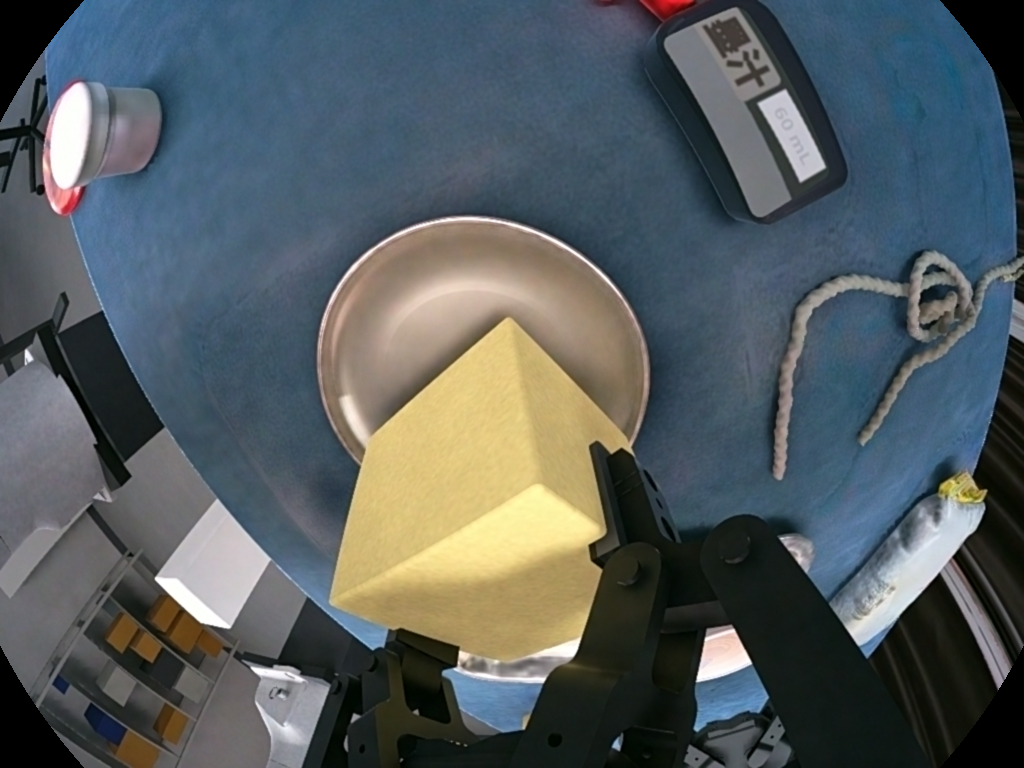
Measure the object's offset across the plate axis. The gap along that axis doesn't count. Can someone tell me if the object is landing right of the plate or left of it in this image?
It's landing right of it.
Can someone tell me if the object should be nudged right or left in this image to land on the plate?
It should be nudged left.
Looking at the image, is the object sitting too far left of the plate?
No
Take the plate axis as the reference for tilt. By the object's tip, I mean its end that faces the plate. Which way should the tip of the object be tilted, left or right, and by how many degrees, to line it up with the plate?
Right, 11 degrees
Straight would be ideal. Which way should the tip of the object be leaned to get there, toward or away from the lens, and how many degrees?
Away from the lens, 4°
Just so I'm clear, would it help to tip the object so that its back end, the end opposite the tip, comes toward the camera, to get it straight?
Yes
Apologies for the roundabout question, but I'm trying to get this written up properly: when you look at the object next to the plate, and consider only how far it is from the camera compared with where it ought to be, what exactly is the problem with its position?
It's too far from the camera
